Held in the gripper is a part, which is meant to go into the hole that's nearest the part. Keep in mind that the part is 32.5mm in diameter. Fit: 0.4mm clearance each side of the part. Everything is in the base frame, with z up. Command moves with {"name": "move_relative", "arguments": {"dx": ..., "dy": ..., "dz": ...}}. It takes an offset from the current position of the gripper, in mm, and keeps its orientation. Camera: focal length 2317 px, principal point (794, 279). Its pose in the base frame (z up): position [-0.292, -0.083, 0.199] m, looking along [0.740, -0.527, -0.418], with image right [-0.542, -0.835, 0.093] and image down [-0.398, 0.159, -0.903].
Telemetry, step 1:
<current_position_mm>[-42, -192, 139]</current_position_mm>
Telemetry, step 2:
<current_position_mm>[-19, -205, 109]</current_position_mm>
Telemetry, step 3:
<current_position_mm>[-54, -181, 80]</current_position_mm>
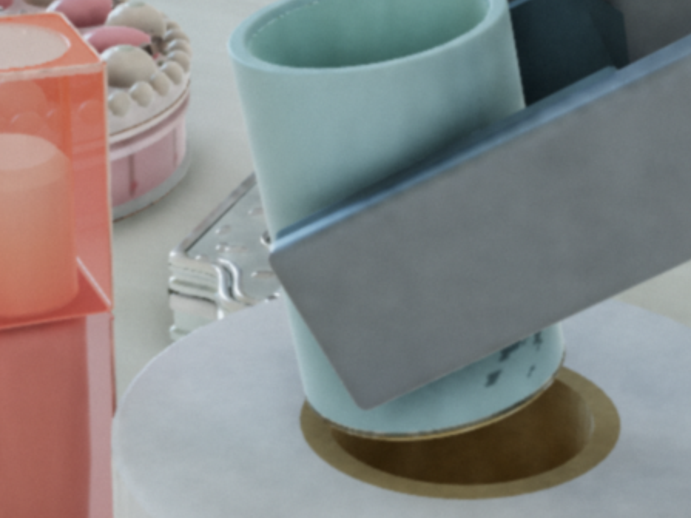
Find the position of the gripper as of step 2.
[-19, -205, 109]
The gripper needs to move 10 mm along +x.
{"name": "move_relative", "arguments": {"dx": 10, "dy": 0, "dz": 0}}
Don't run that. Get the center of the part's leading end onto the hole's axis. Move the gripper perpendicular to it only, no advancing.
{"name": "move_relative", "arguments": {"dx": -1, "dy": -3, "dz": 0}}
